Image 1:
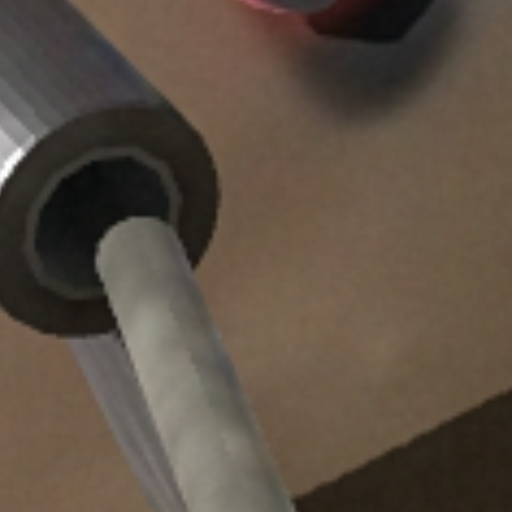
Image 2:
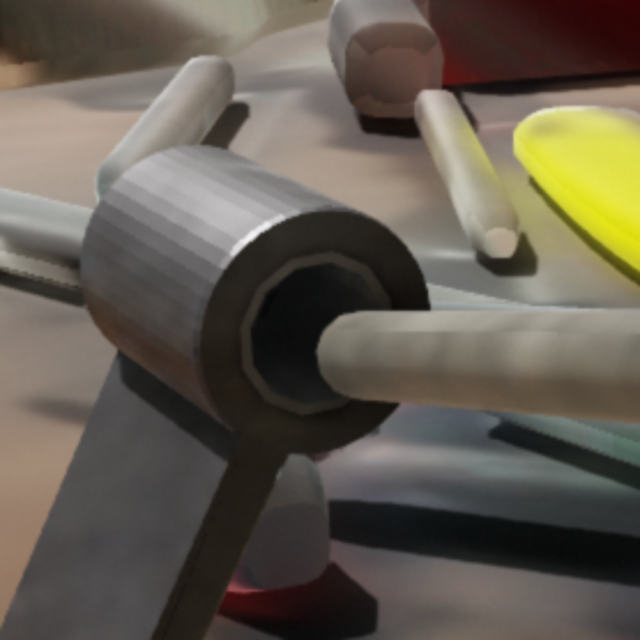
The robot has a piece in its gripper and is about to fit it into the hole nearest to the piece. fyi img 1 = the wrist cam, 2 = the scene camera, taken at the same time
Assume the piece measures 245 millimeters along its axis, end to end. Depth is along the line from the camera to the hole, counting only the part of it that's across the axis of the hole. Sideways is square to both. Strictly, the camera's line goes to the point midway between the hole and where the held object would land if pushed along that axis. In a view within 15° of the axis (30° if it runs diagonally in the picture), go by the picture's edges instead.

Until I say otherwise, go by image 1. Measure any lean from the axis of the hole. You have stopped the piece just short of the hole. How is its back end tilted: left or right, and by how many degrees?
Left, 9°
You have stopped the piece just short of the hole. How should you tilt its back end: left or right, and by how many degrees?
Right, 9°
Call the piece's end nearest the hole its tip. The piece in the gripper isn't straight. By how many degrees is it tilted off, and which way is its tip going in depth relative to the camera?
14°, tip away from the camera
